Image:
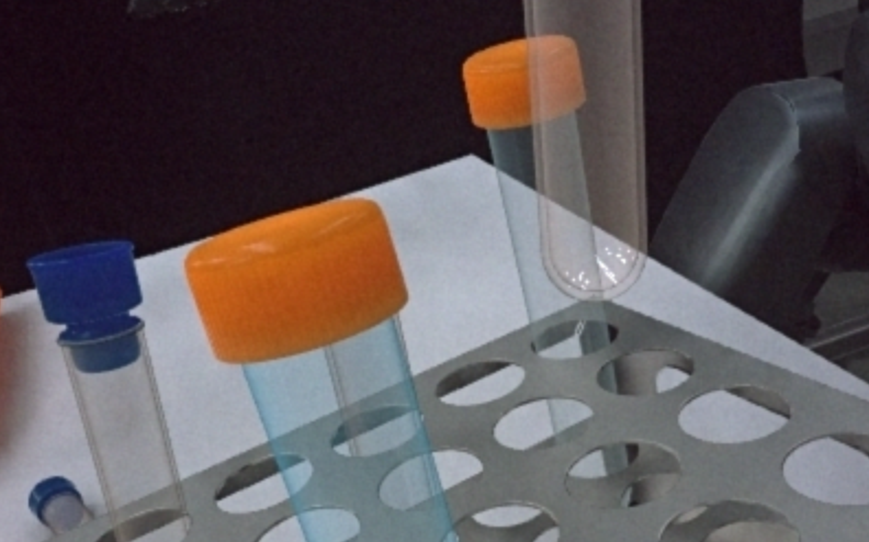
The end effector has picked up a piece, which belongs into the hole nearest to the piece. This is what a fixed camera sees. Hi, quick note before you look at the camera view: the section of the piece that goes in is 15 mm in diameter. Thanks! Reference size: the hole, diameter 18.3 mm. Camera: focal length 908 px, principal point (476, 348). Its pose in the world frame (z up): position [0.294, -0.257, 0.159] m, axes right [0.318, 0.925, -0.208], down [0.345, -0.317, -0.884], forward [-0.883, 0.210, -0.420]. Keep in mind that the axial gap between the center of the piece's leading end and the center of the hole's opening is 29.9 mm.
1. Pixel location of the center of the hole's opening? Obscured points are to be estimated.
(622, 473)
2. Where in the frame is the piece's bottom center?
(596, 299)
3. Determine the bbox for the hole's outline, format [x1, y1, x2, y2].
[565, 441, 681, 508]
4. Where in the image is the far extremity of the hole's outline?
(617, 442)
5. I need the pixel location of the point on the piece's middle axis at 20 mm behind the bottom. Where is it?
(589, 161)
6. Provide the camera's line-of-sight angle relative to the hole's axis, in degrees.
56
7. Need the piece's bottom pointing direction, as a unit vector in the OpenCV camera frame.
[0.09, 0.93, 0.35]
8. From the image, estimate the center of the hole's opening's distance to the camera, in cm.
14.7 cm
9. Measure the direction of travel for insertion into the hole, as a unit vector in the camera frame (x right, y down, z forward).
[0.21, 0.88, 0.42]
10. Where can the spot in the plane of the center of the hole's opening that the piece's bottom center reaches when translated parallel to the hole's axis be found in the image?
(625, 470)
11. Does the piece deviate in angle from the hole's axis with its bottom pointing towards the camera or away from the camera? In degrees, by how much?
5° towards
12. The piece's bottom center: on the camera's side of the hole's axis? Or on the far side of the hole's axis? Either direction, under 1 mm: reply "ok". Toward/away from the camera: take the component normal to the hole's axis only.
ok
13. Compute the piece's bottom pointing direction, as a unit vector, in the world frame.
[0.05, -0.14, -0.99]
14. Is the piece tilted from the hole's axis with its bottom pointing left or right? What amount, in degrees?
6° left
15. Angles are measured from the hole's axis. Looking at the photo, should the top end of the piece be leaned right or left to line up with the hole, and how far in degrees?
Left, 6°
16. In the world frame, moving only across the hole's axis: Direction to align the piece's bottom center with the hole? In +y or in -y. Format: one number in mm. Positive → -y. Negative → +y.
0.6
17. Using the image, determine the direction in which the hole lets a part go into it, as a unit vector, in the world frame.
[0.00, 0.00, -1.00]
